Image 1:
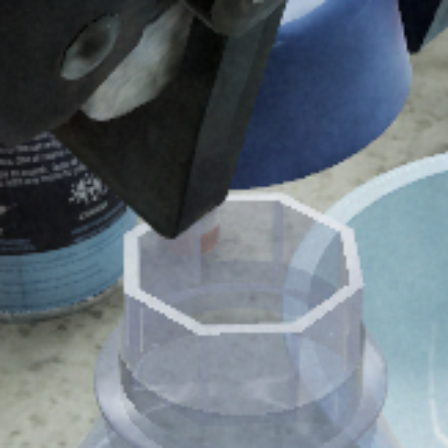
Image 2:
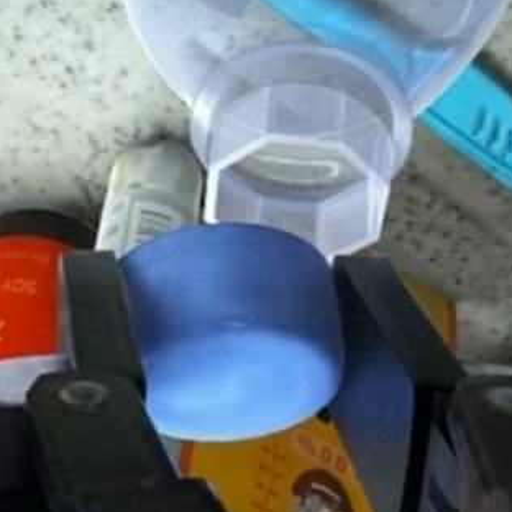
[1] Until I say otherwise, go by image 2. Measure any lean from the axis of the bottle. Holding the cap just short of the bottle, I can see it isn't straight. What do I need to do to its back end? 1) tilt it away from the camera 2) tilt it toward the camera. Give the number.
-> 2

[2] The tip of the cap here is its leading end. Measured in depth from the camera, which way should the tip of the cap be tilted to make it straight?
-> Away from the camera

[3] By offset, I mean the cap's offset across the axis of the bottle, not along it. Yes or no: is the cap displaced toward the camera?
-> No

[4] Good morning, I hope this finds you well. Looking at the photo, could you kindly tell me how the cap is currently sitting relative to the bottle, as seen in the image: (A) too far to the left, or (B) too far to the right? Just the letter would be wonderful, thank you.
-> A

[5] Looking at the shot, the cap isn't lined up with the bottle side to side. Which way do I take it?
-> Right

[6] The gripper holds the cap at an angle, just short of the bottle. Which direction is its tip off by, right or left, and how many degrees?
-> Left, 11 degrees
